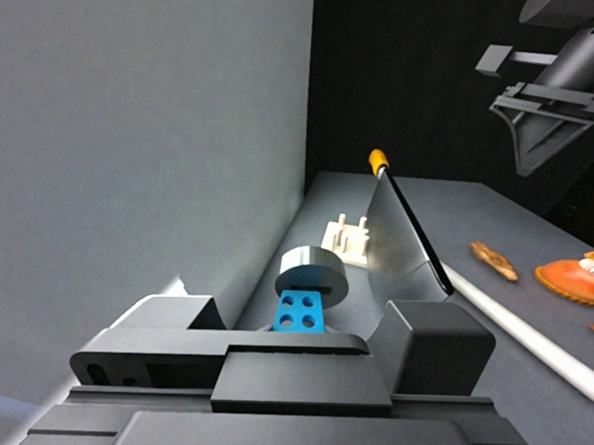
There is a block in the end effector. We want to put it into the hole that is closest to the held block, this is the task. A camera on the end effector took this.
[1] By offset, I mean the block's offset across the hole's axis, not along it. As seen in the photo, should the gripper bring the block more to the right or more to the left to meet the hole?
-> It should bring it more to the right.
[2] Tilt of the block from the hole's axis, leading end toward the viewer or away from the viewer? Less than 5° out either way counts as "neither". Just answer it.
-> away
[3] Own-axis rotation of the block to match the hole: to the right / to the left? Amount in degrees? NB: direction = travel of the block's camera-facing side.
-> right, 1.1°
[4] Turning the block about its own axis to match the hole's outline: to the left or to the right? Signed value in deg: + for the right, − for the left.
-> 1.1
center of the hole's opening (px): (311, 290)
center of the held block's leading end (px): (301, 293)
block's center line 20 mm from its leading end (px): (300, 310)
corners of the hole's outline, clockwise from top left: (289, 285), (333, 287), (332, 294), (290, 293)
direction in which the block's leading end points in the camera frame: [0.06, -0.42, 0.90]
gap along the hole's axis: 4.4 mm
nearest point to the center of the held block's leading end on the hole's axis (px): (311, 294)
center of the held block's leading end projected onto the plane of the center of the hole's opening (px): (301, 289)
